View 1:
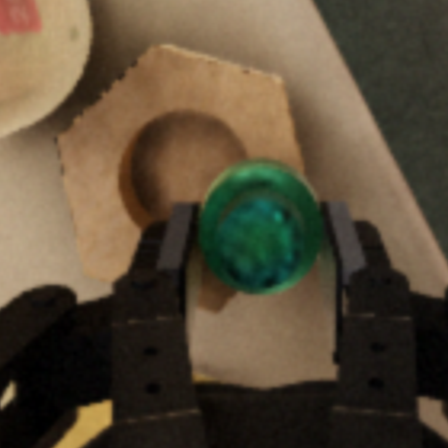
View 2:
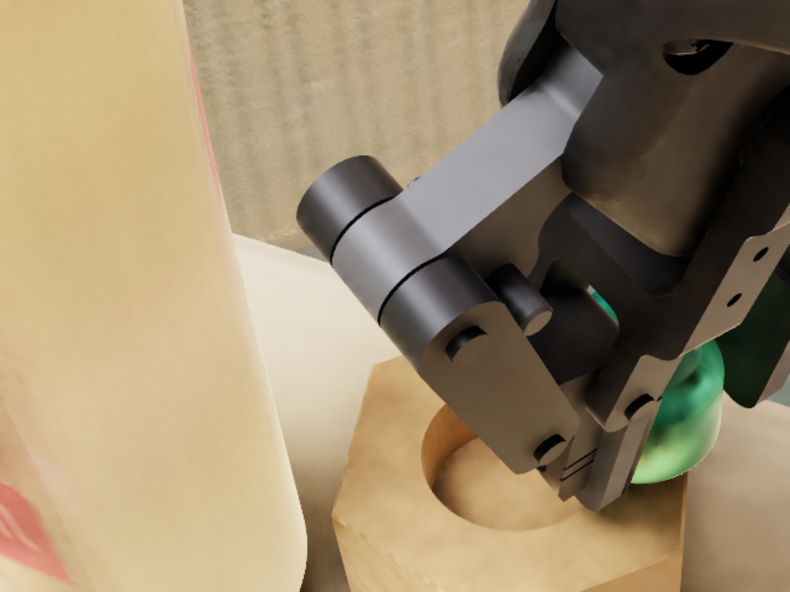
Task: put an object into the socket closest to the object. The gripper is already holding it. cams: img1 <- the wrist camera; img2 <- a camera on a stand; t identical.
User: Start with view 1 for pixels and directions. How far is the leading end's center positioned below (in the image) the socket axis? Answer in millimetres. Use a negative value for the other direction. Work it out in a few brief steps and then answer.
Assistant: Leading end at (260, 216), socket at (184, 177)
Gap along the axis ≈ 2.8 mm
Pushed straight in, it lands at (261, 214)
Its miss has a component of 37.8 px down in the image
Scale that way ≈ 3.76 px/mm
Offset = 37.8 / 3.76 = 10.1 mm
Answer: 10.1
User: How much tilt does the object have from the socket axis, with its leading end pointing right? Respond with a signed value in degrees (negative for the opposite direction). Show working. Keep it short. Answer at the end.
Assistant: Leading end at (260, 216)
20 mm back along its center line: (260, 235)
If it were straight, that would be at (259, 235)
The difference has a component of 0.9 px right
At about 4.13 px/mm, that's 0.9 / 4.13 = 0.2 mm
Its back end leans asin(0.2 / 20) = 1° that way, so its leading end points left
Answer: -1
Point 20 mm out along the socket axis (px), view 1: (175, 190)
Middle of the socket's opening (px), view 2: (515, 450)
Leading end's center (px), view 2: (634, 418)
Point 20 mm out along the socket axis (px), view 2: (510, 383)
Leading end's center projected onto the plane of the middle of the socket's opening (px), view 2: (634, 426)
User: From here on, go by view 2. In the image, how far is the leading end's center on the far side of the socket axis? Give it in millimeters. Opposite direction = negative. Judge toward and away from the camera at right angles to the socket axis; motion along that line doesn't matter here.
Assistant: 5.1
